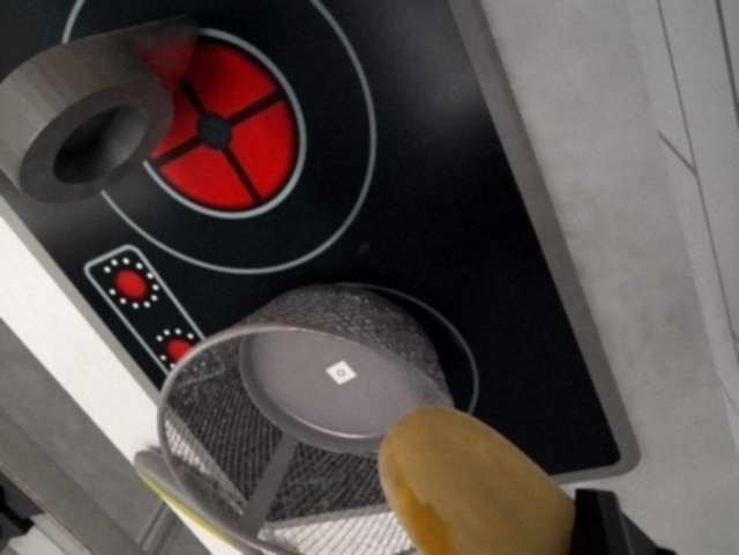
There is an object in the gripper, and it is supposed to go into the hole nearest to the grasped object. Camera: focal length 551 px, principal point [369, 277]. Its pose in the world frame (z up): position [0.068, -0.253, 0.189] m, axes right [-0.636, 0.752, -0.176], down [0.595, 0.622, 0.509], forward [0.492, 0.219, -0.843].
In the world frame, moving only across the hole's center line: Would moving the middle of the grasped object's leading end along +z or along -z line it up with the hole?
-z
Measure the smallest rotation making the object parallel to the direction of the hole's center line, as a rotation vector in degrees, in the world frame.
[4, 1, -3]
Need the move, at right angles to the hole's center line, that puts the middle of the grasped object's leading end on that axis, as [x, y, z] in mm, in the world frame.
[14.1, 1.0, -3.3]
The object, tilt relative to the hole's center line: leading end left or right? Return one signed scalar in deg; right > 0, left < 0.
-5
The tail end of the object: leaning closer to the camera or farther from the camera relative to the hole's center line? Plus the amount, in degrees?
Farther, 2 degrees
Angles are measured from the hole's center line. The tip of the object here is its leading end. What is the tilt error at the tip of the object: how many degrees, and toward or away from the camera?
2° toward the camera
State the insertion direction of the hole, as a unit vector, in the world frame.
[0.00, -0.96, -0.30]
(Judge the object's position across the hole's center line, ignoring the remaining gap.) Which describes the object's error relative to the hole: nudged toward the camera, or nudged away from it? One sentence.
It's nudged toward the camera.
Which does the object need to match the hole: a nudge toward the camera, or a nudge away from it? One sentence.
It needs a nudge away from the camera.
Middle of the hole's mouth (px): [103, 146]
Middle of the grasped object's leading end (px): [394, 425]
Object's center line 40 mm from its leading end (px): [513, 538]
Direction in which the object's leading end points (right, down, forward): [-0.72, -0.69, 0.00]
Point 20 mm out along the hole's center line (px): [151, 201]
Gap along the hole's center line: 0.1057 m
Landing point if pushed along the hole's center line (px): [114, 107]
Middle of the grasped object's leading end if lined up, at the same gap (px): [363, 443]
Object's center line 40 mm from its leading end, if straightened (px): [505, 550]
